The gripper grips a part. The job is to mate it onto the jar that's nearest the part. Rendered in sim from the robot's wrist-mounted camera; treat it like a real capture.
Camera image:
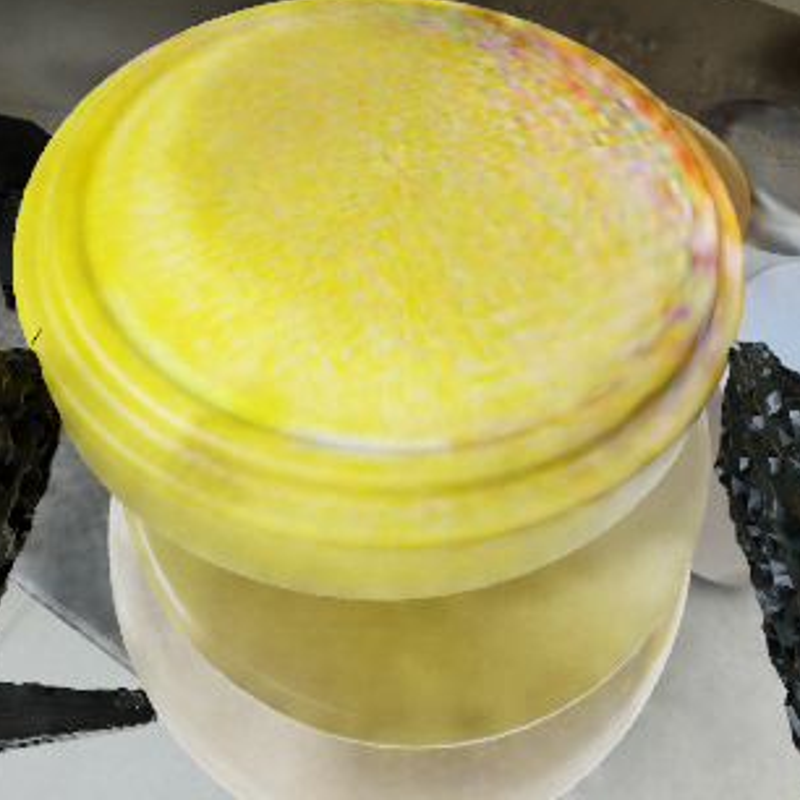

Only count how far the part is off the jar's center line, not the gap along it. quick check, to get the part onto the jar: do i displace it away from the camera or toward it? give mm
toward the camera, 16.8 mm

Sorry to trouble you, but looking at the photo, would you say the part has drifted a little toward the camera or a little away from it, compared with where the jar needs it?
away

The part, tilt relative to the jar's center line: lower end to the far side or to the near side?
near side

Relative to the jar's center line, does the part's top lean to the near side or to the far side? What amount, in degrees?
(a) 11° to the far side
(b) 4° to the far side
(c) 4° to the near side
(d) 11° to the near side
b

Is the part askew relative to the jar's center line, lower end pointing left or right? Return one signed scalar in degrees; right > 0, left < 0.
-1

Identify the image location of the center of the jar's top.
(417, 365)

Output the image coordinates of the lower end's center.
(392, 244)

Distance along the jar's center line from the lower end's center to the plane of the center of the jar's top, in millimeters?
14.3 mm

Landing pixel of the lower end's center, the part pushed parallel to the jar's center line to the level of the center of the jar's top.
(390, 286)

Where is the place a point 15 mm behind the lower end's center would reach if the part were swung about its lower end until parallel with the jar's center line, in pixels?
(395, 192)
